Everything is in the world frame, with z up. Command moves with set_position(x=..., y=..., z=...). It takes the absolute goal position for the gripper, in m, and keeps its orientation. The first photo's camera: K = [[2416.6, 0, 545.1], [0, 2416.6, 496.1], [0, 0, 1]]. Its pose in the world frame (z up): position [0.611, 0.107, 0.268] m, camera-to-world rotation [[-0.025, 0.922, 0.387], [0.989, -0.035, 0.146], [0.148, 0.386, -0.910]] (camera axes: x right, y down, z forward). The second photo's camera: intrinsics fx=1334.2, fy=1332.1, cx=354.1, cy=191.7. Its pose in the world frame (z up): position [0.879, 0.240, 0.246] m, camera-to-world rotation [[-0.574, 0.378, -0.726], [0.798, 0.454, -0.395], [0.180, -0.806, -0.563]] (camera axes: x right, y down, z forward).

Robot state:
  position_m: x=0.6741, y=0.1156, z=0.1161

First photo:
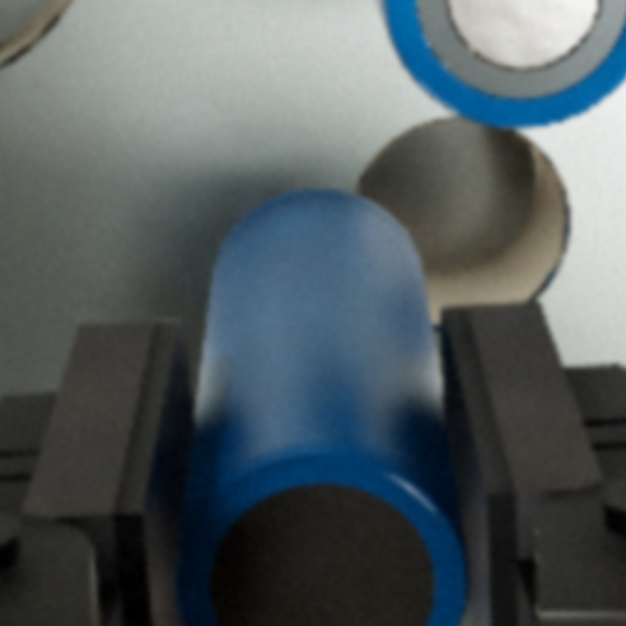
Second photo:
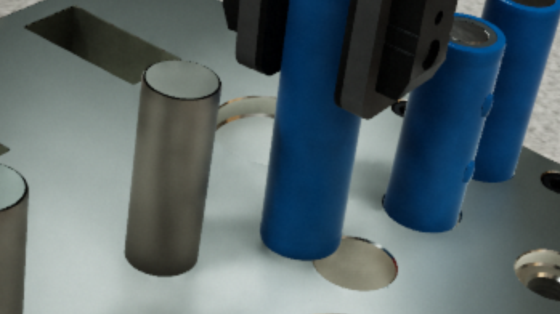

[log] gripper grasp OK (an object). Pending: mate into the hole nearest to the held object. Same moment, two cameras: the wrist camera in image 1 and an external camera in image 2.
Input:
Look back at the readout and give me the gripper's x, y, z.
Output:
x=0.6741, y=0.1156, z=0.1161

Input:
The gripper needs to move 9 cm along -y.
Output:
set_position(x=0.6741, y=0.0256, z=0.1161)

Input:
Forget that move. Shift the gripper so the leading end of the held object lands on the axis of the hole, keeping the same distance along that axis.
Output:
set_position(x=0.6694, y=0.1279, z=0.1161)
